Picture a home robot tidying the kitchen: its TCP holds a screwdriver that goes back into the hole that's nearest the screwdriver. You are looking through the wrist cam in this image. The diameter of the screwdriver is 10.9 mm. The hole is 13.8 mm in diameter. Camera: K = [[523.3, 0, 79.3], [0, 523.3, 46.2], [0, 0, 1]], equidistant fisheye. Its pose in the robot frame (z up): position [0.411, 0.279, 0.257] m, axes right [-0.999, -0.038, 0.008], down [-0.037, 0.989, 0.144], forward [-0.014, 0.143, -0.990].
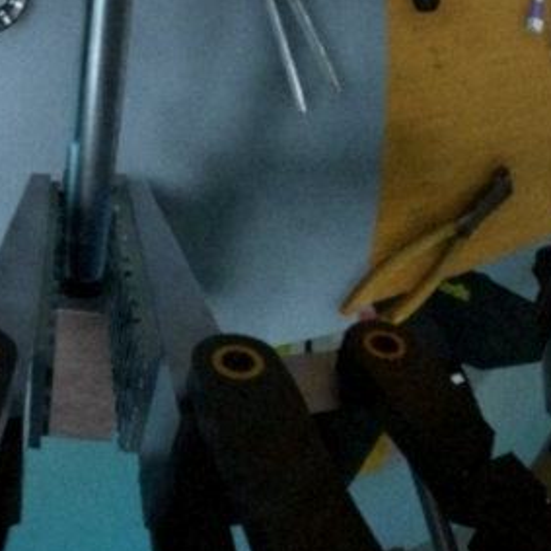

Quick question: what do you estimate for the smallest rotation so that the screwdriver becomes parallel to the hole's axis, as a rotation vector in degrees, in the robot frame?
[2, 0, 0]
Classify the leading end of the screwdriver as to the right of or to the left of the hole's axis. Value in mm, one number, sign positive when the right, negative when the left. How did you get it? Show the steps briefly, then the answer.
Leading end at [80, 270], hole at [79, 282]
Gap along the axis ≈ 4.7 mm
Pushed straight in, it lands at [78, 286]
Its miss has a component of 0.5 px to the left
Scale that way ≈ 4.13 px/mm
Offset = 0.5 / 4.13 = 0.1 mm
Answer: -0.1
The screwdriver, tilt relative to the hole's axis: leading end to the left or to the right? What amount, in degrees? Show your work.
Leading end at [80, 270]
50 mm back along its center line: [100, 66]
If it were straight, that would be at [98, 64]
The difference has a component of 1.6 px to the right
At about 4.83 px/mm, that's 1.6 / 4.83 = 0.3 mm
Its tail end leans asin(0.3 / 50) = 0° that way
Answer: 0°
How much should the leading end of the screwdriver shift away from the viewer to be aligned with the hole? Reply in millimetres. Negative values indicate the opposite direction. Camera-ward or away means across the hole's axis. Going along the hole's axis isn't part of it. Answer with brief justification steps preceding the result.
Leading end at [80, 270], hole at [79, 282]
Gap along the axis ≈ 4.7 mm
Pushed straight in, it lands at [78, 286]
Its miss has a component of 3.8 px toward the viewer
Scale that way ≈ 2.24 px/mm
Offset = 3.8 / 2.24 = 1.7 mm
Answer: +1.7
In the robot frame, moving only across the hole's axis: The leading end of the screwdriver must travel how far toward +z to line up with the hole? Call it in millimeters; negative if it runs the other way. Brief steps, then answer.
Move to the right ≈ 0.1 mm, along [-1.00, 0.04, 0.06]
Move away from the viewer ≈ 1.7 mm, along [-0.06, 0.00, -1.00]
z: 0.1 × 0.06 + 1.7 × -1.0 = -1.7 mm
Answer: -1.7
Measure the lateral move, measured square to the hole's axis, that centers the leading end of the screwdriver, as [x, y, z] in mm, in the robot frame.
[-0.2, 0.0, -1.7]
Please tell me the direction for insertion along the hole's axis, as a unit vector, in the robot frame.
[0.04, 1.00, 0.00]
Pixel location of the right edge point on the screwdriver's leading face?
[103, 272]
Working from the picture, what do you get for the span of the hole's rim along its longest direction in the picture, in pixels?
57 px
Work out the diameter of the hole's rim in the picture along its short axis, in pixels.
31 px
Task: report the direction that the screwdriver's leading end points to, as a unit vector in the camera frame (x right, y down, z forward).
[-0.08, 0.98, 0.18]
